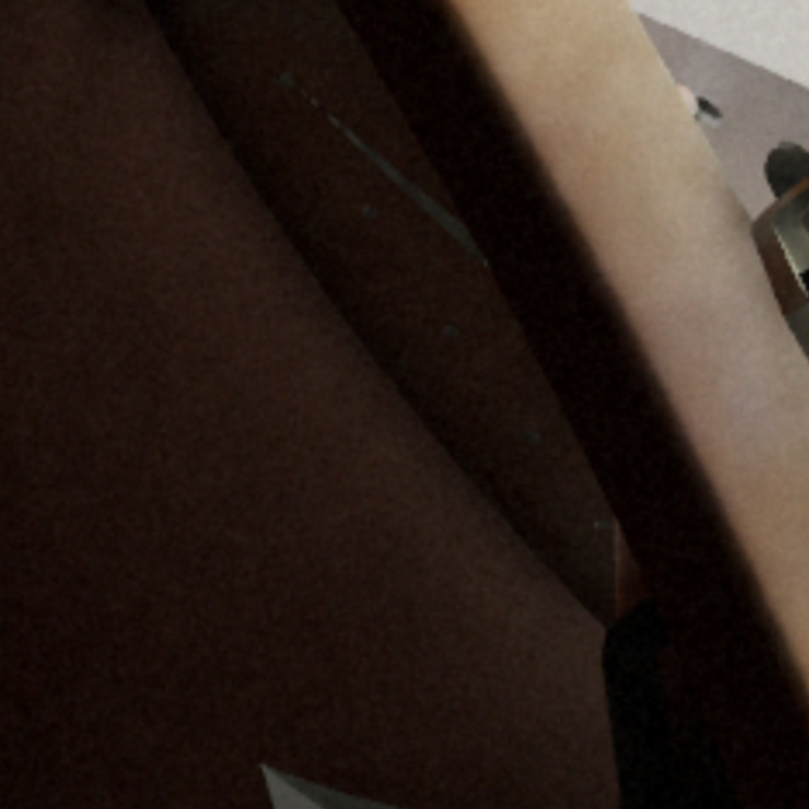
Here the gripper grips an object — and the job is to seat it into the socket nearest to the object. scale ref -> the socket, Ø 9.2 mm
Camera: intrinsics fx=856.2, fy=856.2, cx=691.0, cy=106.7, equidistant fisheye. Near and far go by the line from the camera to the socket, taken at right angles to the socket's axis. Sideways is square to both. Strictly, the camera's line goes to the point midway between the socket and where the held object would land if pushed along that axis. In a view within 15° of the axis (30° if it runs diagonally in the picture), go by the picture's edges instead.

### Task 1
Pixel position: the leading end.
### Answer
(687, 97)
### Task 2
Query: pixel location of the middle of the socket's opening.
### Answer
(707, 112)
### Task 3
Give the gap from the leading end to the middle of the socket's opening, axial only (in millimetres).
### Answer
1.3
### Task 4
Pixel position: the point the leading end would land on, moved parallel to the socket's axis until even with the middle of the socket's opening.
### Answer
(690, 93)
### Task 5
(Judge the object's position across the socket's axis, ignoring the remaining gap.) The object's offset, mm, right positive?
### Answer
-5.5 mm
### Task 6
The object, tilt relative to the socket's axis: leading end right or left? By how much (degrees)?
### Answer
Unclear from this view: probably between 4 deg left and 24 deg right. A closer look or another angle would help.
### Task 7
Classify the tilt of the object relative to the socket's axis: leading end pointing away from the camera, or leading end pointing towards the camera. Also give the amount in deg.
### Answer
Hard to tell from this view: somewhere between 7 deg towards and 21 deg away. A closer look or another angle would help.
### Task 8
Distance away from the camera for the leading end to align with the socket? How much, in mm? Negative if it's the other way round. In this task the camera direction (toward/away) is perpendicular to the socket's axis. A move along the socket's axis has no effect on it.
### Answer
1.3
